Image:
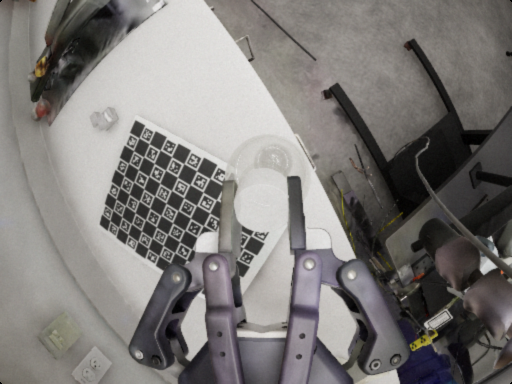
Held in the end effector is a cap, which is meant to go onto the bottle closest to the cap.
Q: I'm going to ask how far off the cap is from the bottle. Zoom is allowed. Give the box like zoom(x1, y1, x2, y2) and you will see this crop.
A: zoom(210, 130, 330, 250)
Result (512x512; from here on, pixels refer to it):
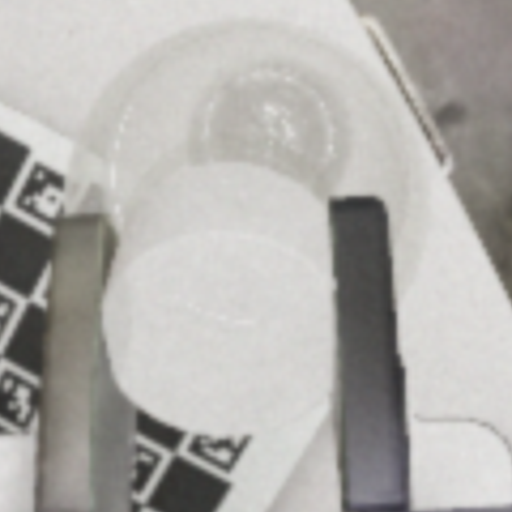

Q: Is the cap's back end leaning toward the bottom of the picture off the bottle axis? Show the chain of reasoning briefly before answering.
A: Leading end at (229, 265)
10 mm back along its center line: (226, 307)
If it were straight, that would be at (224, 281)
The difference has a component of 27.2 px toward the bottom of the picture
At about 8.05 px/mm, that's 27.2 / 8.05 = 3.4 mm
Its back end leans asin(3.4 / 10) = 20° that way, so its leading end points toward the top of the picture
Answer: yes

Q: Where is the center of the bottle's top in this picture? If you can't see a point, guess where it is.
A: (233, 246)

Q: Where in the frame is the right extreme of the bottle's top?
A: (350, 248)

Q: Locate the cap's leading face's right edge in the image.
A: (342, 265)

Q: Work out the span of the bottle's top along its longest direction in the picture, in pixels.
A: 231

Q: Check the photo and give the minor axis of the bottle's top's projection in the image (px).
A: 225

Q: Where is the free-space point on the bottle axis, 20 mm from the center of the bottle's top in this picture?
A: (224, 275)

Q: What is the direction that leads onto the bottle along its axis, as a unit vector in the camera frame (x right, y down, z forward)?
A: [0.10, -0.19, 0.98]

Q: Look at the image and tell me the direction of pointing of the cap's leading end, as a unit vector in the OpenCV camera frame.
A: [0.07, -0.51, 0.86]

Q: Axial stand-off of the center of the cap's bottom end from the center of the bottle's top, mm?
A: Can't tell exactly from nearly end-on: about 1 to 15 mm. A look from the side would settle it.

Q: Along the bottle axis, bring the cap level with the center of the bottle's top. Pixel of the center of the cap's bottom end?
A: (234, 249)
